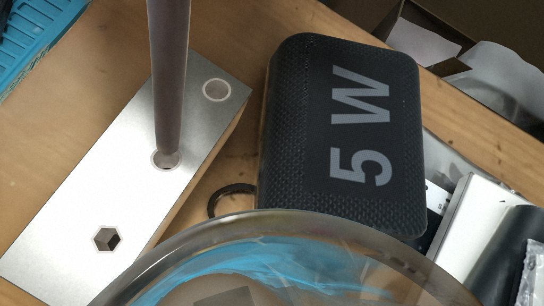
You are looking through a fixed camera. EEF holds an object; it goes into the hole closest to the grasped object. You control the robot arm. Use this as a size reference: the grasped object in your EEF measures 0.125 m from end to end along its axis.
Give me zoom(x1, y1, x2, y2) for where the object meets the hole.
zoom(120, 100, 220, 200)
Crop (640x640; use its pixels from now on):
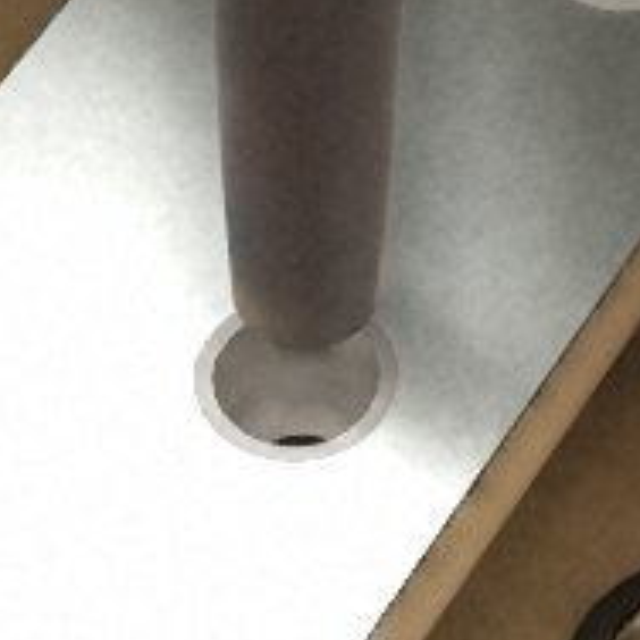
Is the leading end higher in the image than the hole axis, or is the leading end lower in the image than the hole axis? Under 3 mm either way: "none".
higher
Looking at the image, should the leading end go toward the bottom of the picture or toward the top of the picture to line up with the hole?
down
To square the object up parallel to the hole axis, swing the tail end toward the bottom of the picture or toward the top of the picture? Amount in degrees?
3° down
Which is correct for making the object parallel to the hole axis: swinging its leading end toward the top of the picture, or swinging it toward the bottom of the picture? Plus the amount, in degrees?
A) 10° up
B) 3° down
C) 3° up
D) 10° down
C
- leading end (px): (307, 296)
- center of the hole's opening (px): (296, 375)
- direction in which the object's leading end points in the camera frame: [-0.24, 0.31, 0.92]
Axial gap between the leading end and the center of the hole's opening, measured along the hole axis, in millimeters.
Hard to tell when looking along the axis: about 0 to 11 mm. A look from the side would help.
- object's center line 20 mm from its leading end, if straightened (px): (305, 183)
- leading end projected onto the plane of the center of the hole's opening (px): (307, 301)
